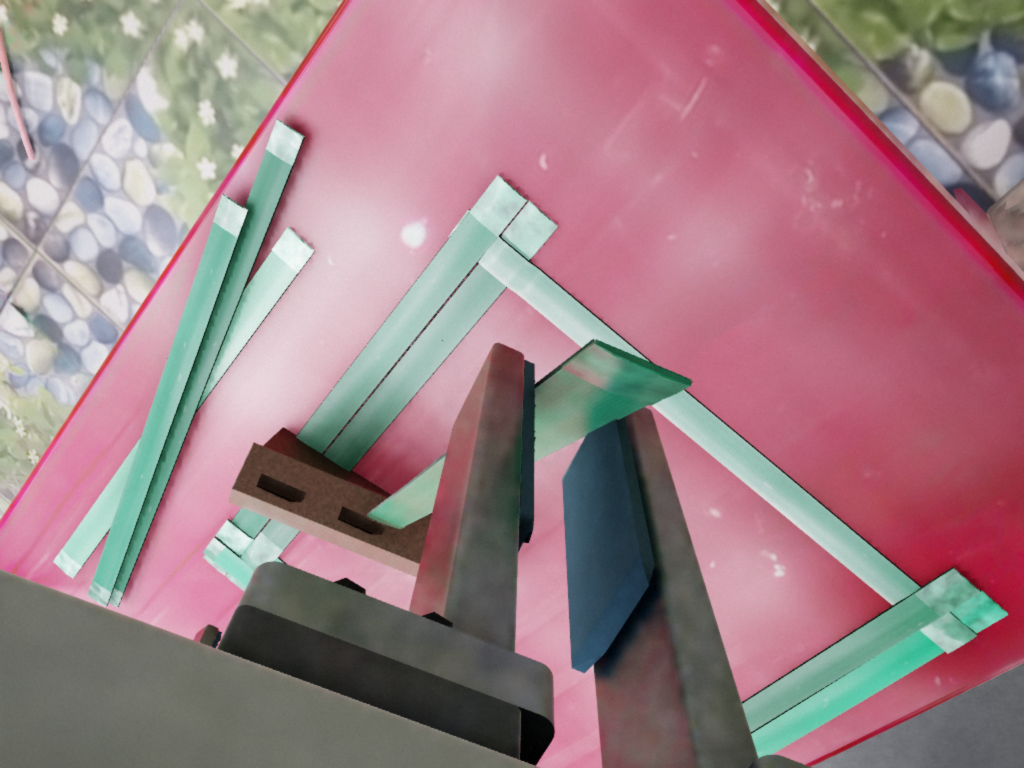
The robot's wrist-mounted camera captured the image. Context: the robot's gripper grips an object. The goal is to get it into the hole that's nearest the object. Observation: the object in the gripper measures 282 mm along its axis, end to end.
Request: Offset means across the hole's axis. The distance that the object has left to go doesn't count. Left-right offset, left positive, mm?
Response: -8.4 mm

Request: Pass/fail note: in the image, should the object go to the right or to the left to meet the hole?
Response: To the left

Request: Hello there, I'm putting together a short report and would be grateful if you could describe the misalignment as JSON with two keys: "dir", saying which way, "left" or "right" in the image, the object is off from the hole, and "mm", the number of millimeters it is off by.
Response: {"dir": "right", "mm": 8.4}

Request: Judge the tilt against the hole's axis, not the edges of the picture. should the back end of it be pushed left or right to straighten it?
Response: right

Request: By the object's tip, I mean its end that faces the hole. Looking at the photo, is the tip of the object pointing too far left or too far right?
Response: It's pointing too far right.

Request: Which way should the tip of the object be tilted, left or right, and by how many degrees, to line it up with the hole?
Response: Left, 4 degrees

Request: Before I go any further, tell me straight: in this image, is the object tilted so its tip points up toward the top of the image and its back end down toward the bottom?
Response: Yes

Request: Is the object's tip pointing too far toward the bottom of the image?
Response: No
